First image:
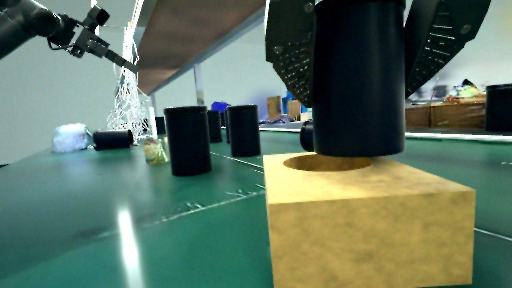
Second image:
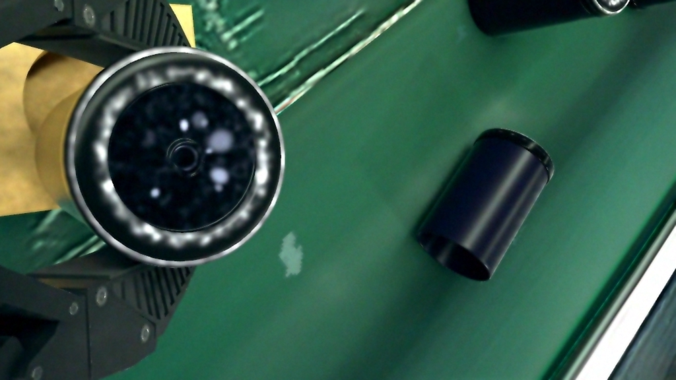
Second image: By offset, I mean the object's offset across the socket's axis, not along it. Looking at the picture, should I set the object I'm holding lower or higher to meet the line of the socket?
higher

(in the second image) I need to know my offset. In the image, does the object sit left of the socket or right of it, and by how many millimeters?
Right of it, 2 mm
